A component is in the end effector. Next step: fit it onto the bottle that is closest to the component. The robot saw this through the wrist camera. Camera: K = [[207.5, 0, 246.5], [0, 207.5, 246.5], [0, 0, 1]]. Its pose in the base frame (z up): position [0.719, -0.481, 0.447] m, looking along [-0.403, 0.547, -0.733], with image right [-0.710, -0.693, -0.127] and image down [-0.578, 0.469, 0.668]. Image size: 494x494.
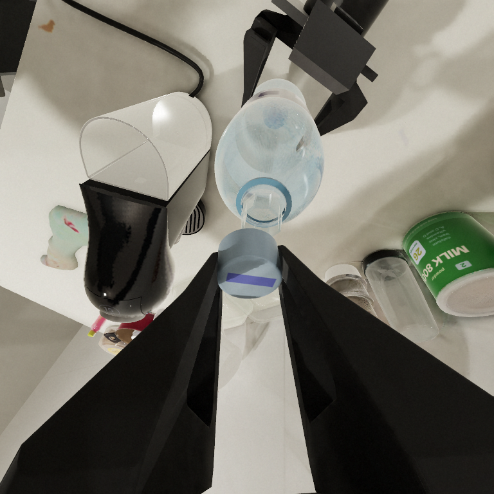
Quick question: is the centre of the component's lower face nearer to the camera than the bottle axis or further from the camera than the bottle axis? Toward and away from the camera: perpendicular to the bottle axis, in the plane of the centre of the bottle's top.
further

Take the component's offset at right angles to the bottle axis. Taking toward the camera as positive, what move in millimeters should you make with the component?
4.8 mm

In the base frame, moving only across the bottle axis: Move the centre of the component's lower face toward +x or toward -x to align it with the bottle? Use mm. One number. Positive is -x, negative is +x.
0.1

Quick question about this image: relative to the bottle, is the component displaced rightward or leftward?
It's displaced leftward.

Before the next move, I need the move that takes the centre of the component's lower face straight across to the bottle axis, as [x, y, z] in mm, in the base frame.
[-0.1, -6.3, 0.0]

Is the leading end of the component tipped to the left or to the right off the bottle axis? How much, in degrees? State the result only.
9° left

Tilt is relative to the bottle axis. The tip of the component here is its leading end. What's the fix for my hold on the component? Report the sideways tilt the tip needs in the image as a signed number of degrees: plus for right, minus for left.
9°

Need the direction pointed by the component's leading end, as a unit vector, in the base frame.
[0.11, 0.12, -0.99]
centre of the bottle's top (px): [260, 223]
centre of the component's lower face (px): [248, 252]
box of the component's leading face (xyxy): [218, 228, 277, 272]
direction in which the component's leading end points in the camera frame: [-0.04, -0.66, 0.75]
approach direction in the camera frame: [0.13, -0.67, 0.73]
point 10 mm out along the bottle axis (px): [259, 235]

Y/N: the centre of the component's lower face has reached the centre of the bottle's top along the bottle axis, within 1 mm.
no
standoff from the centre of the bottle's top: 17.7 mm
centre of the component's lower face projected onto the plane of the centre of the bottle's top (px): [252, 229]
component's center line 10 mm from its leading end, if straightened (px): [245, 267]
